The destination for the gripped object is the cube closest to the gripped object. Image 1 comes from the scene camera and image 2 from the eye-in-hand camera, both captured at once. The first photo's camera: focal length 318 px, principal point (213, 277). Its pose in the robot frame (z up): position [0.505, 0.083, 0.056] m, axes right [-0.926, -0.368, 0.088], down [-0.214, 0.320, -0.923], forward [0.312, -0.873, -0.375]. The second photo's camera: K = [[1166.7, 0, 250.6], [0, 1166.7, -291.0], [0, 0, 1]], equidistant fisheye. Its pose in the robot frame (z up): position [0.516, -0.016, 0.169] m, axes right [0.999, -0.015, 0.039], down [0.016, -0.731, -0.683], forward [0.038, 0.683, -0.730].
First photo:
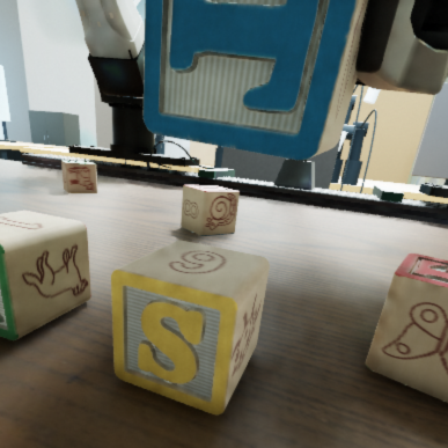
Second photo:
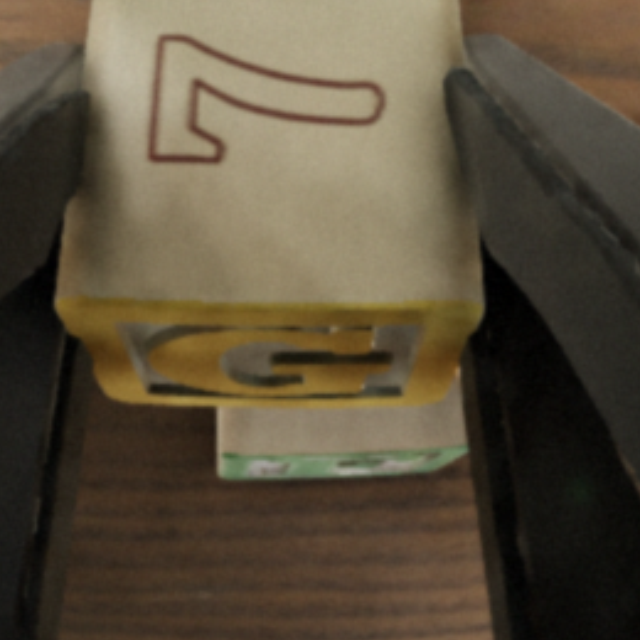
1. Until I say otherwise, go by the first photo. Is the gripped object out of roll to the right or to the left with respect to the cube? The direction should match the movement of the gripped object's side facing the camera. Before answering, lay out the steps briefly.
Across its lower end, its midline runs from (185, 132) to (326, 156)
Matched to the cube, that would run from (183, 132) to (326, 156)
So it's rolled about 2° to the left
Final answer: Left
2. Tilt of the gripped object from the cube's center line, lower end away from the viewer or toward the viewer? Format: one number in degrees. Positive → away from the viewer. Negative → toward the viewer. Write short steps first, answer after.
Lower end at (250, 143)
20 mm back along its center line: (271, 16)
If it were straight, that would be at (265, 19)
The difference has a component of 4.7 px toward the viewer
At about 2.33 px/mm, that's 4.7 / 2.33 = 2.0 mm
Its upper end leans asin(2.0 / 20) = 6° that way, so its lower end points away from the viewer
Final answer: +6
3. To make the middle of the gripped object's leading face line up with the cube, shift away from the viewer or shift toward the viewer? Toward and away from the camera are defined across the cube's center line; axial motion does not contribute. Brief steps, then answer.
The first photo: lower end at (250, 143), cube at (199, 261)
The second photo: lower end at (278, 260), cube at (347, 332)
Let g be the gap along the axis, d the offset away from the first photo's camera, and s the offset to the right in the first photo
s ≈ 8.7 mm
In the first photo it looks 24.2 mm out along the axis: 0.94 g + 0.33 d - 0.02 s = 24.2
In the second photo it looks -9.2 mm across the axis (right is positive): 0.75 d - 0.66 s = -9.2
Solving: g = 27.5 mm, d = -4.6 mm
Final answer: Away
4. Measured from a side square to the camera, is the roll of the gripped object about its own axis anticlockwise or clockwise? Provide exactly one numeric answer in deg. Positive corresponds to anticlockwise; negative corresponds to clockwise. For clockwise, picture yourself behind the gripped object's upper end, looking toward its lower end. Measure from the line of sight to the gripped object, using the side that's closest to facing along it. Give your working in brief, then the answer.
Across its lower end, its midline runs from (185, 132) to (326, 156)
Square to the camera, that would run from (177, 132) to (325, 154)
So it's rolled about 18° clockwise
Final answer: -18
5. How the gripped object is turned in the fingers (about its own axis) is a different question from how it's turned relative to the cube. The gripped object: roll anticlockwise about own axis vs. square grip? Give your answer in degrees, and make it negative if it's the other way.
-1
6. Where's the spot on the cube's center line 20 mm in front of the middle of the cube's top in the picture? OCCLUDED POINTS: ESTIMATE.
(205, 176)
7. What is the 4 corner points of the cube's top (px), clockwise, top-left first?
(110, 267), (175, 238), (269, 257), (236, 298)
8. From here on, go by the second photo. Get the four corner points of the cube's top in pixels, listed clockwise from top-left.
(223, 216), (457, 211), (478, 446), (225, 457)
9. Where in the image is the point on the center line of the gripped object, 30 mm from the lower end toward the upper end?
(271, 119)
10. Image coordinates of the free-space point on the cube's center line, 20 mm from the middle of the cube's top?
(369, 291)
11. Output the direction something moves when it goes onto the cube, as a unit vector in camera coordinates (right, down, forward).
[-0.04, 0.68, 0.73]
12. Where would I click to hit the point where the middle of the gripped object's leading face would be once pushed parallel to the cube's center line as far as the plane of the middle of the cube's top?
(264, 322)
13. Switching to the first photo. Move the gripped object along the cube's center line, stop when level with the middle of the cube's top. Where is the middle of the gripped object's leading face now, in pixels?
(234, 272)
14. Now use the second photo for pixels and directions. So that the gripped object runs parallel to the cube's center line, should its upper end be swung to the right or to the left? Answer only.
Right
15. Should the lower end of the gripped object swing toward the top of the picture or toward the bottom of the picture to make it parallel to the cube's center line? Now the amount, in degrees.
Up, 5°
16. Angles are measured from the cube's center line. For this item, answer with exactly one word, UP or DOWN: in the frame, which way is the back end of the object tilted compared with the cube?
UP
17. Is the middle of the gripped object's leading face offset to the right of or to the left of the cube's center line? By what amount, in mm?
Left, 9.7 mm
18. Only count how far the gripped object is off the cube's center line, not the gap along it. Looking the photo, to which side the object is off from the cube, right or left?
Left
